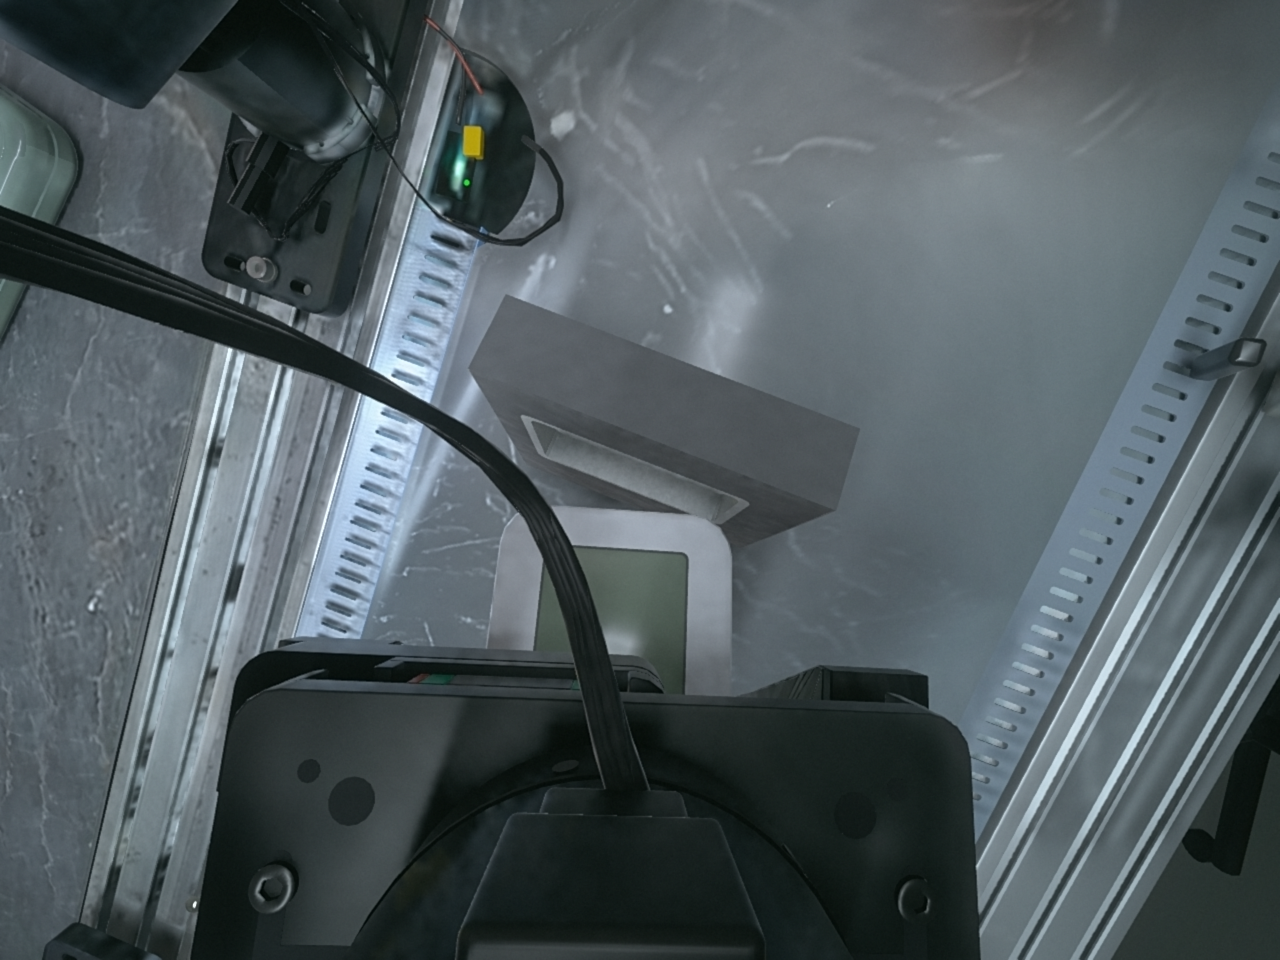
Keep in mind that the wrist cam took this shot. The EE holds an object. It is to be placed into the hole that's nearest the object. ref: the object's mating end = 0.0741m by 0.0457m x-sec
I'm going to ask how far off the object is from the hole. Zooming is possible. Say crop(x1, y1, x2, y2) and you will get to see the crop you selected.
crop(500, 360, 850, 710)
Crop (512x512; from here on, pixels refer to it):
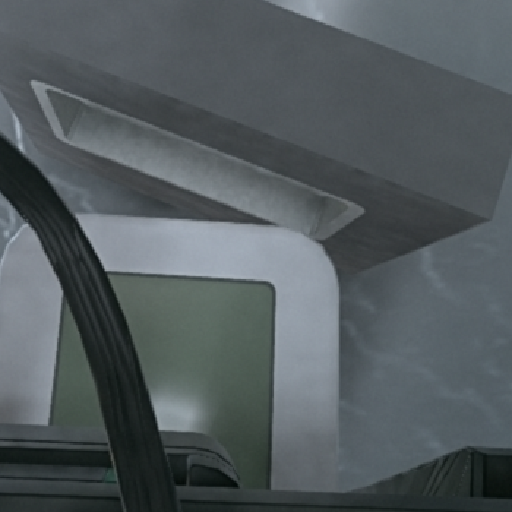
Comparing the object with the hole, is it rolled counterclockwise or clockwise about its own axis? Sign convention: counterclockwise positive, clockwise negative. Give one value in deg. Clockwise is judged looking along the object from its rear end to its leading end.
0.4
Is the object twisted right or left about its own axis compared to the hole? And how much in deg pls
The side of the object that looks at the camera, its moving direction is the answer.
0.4° left
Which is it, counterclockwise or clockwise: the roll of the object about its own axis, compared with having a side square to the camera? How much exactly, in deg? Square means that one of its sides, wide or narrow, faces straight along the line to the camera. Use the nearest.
0.6° clockwise
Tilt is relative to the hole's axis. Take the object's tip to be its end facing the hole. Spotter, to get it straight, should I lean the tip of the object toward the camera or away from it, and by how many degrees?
Toward the camera, 4.2°
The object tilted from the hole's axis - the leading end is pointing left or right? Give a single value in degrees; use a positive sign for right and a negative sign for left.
-17.5
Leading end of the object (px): [173, 237]
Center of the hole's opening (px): [192, 169]
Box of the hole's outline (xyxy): [43, 85, 352, 236]
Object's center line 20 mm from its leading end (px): [167, 318]
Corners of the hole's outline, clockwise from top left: [43, 85], [352, 205], [311, 236], [67, 141]
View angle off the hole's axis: 76.3°
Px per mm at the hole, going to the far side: 0.9
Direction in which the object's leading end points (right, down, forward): [0.05, -0.96, 0.29]
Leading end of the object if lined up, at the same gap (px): [166, 234]
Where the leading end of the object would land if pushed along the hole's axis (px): [199, 172]
